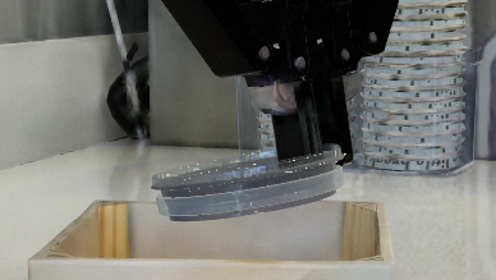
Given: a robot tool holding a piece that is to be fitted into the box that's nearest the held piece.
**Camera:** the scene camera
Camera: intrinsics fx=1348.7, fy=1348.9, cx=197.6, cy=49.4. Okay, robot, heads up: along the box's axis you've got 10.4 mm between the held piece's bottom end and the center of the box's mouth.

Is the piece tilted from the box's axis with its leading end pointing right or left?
Right

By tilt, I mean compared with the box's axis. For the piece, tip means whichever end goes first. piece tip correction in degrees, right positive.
-8.9

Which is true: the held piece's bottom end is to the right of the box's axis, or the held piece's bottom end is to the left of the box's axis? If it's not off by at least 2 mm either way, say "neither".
Right

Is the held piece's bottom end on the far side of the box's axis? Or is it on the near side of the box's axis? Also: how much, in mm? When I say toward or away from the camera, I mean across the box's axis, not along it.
Can't tell exactly from this view: somewhere between 10.0 mm to the near side and 2.0 mm to the far side. I'd look again from closer, or from another side.

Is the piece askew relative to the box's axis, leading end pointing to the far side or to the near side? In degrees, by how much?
Near side, 3.8°

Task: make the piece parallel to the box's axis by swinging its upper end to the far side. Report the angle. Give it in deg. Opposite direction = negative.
-3.8
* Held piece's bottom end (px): [252, 205]
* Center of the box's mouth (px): [225, 229]
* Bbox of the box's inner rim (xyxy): [39, 202, 382, 264]
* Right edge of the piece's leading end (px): [336, 191]
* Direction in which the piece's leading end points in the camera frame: [0.16, 0.99, -0.02]
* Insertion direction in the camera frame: [0.01, 1.00, 0.06]
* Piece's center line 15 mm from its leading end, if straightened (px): [252, 168]
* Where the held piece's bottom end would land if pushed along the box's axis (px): [252, 230]
